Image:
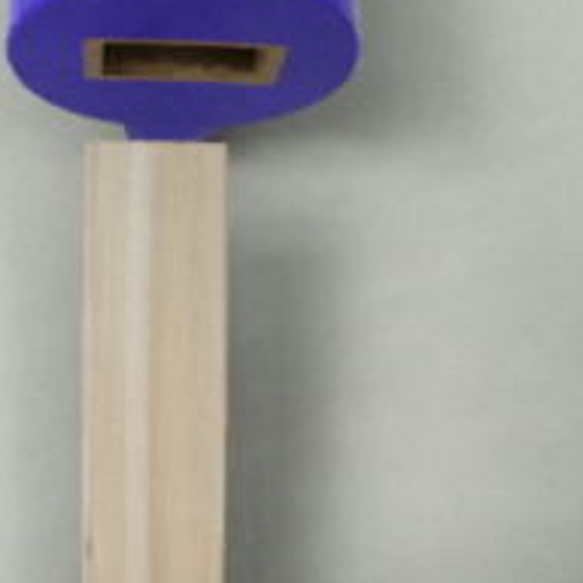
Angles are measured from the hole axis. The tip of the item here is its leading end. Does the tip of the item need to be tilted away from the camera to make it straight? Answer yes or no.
yes
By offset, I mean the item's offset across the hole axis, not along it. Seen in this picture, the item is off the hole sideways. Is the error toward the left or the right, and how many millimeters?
Toward the left, 3.3 mm
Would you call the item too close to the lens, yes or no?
No
